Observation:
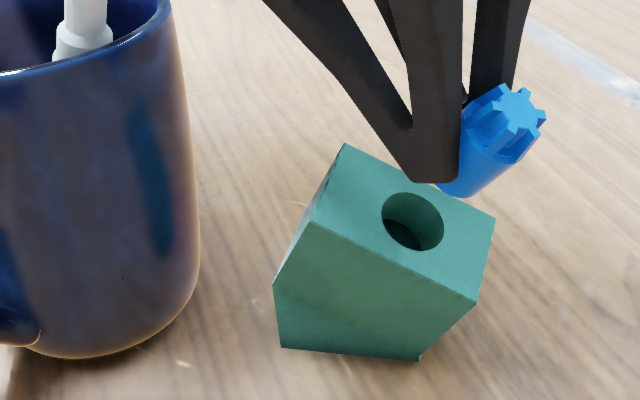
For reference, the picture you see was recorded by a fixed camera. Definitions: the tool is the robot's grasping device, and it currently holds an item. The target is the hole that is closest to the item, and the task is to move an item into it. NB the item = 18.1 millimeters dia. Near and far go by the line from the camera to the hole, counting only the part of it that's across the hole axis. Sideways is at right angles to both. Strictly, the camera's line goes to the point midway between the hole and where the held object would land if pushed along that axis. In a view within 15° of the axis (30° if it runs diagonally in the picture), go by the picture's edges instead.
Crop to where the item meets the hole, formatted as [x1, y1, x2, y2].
[300, 80, 550, 330]
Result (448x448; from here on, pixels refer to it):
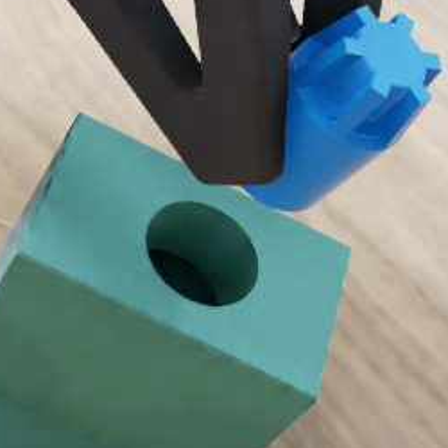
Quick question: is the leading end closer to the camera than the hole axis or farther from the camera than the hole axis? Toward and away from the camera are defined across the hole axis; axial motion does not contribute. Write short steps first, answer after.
Leading end at (275, 157), hole at (202, 252)
Gap along the axis ≈ 25.2 mm
Pushed straight in, it lands at (203, 248)
Its miss has a component of 3.6 px farther from the camera
Scale that way ≈ 4.74 px/mm
Offset = 3.6 / 4.74 = 0.8 mm
=> farther
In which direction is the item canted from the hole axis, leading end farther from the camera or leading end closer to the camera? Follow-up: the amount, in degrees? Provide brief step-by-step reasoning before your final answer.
If it were straight, the item would be seen about 46° from end-on
It's seen about 44° from end-on
Its tail end leans 46 - 44 = 2° closer to the camera, so its leading end points farther from the camera
=> 2° farther
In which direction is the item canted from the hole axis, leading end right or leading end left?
left
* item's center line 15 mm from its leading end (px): (333, 106)
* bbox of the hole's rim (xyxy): [145, 201, 258, 306]
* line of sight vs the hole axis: 41°
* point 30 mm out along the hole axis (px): (289, 142)
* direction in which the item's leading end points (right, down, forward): [-0.38, 0.43, 0.82]
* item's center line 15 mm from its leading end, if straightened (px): (325, 94)
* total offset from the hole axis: 0.8 mm
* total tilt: 8°
